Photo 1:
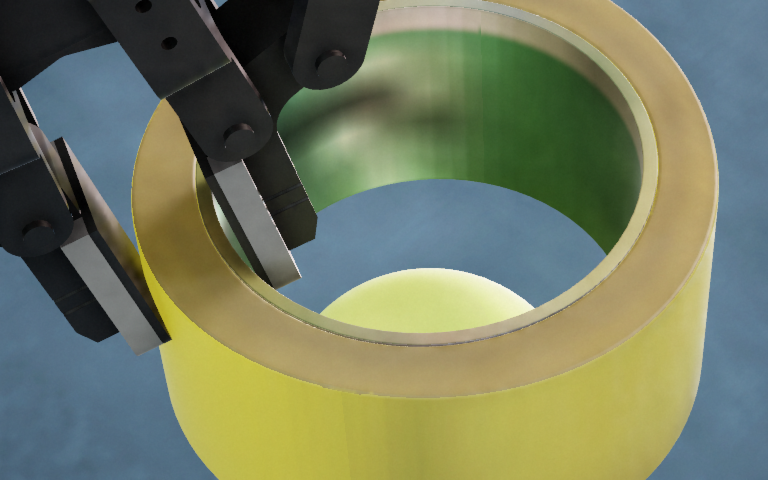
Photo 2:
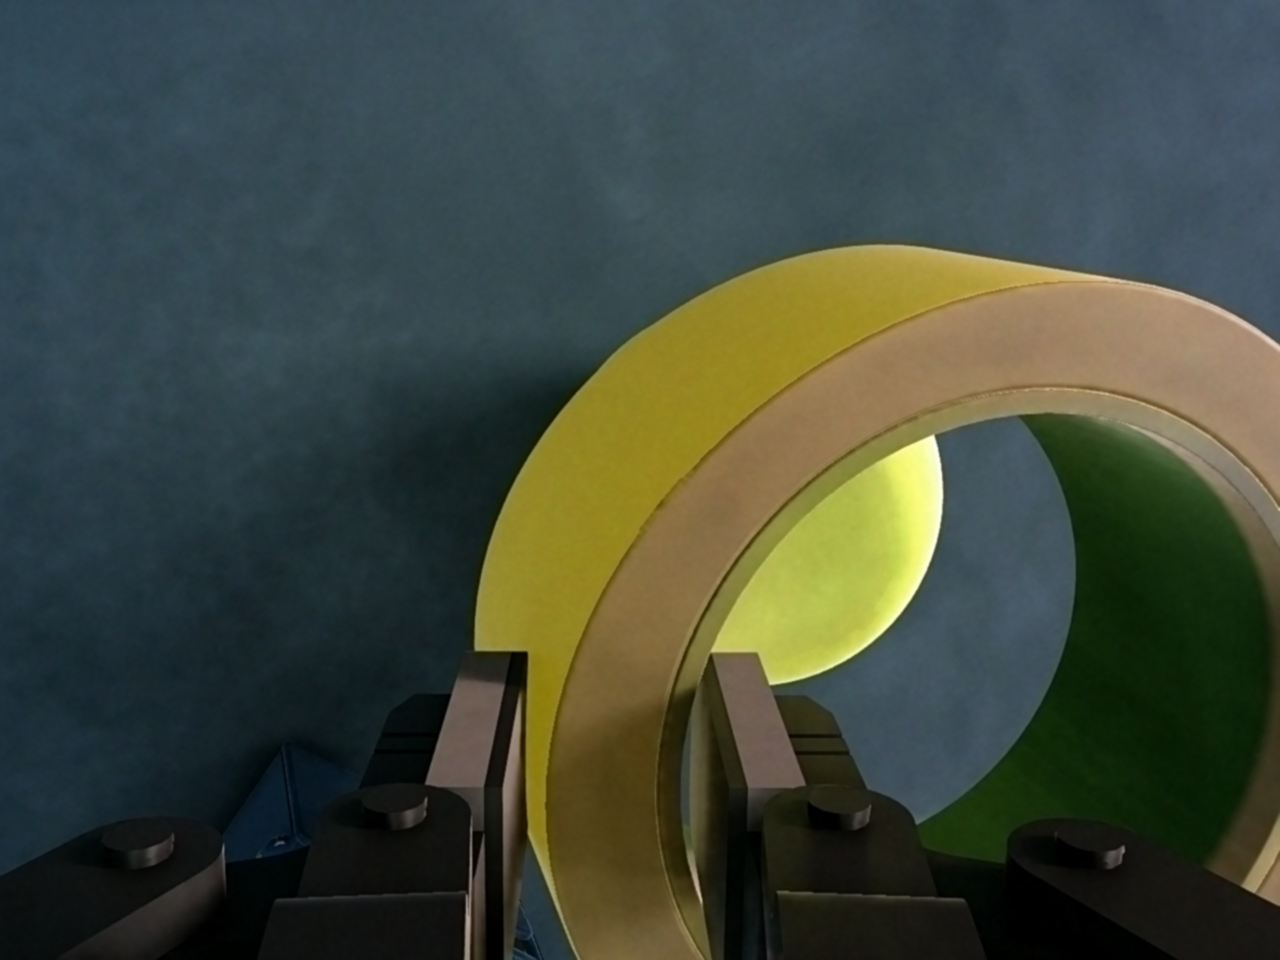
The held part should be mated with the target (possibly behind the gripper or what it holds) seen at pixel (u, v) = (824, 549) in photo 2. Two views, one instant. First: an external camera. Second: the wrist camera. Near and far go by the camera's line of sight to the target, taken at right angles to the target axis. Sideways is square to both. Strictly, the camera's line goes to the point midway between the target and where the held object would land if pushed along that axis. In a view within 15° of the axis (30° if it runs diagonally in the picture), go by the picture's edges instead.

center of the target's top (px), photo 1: (432, 333)
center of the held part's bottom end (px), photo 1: (434, 327)
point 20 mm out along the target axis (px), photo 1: (434, 270)
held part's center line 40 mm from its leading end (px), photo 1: (427, 192)
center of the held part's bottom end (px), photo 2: (838, 608)
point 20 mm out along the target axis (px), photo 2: (886, 592)
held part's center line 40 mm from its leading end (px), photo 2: (972, 716)
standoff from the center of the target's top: 10 mm
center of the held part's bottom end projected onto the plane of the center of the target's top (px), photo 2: (810, 585)
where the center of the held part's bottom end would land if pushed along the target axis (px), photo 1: (433, 357)

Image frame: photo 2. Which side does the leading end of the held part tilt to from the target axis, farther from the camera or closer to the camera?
farther

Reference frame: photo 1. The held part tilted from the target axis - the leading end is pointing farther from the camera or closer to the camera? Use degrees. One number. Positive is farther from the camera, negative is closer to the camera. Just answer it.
-0.5
